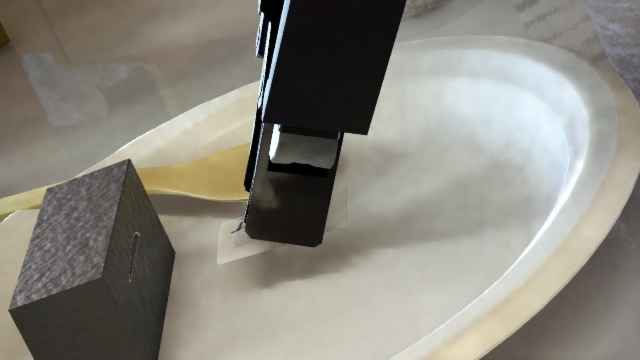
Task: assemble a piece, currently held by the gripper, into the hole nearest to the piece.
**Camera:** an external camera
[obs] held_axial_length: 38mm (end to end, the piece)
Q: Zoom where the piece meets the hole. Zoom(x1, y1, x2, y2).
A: zoom(110, 30, 400, 320)
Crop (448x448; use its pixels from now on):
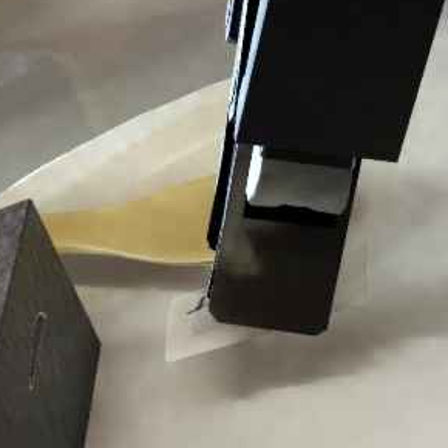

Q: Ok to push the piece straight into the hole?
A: No. Swing the piece's back end 3° toward the top of the picture, pivoting on its leading end. Shift the piece 5 mm toward the top of the picture and 4 mm toward the viewer. Then guide it straight in.

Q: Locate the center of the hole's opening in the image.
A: (35, 345)

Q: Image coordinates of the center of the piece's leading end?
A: (168, 326)

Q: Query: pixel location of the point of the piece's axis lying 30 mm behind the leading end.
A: (324, 279)

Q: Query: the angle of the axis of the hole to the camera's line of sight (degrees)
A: 75°

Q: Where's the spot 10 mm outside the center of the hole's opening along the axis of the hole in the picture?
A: (85, 327)

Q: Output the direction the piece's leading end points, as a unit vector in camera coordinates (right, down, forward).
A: [-0.95, 0.29, 0.14]

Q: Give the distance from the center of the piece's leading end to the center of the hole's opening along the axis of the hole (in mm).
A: 24 mm

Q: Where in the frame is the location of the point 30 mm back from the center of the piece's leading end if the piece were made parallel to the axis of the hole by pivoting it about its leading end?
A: (321, 271)

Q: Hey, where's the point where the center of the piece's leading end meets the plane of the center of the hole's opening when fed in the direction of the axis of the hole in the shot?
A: (49, 369)

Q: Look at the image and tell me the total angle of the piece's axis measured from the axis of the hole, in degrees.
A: 3°

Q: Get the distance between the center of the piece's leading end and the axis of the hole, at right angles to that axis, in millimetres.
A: 6 mm
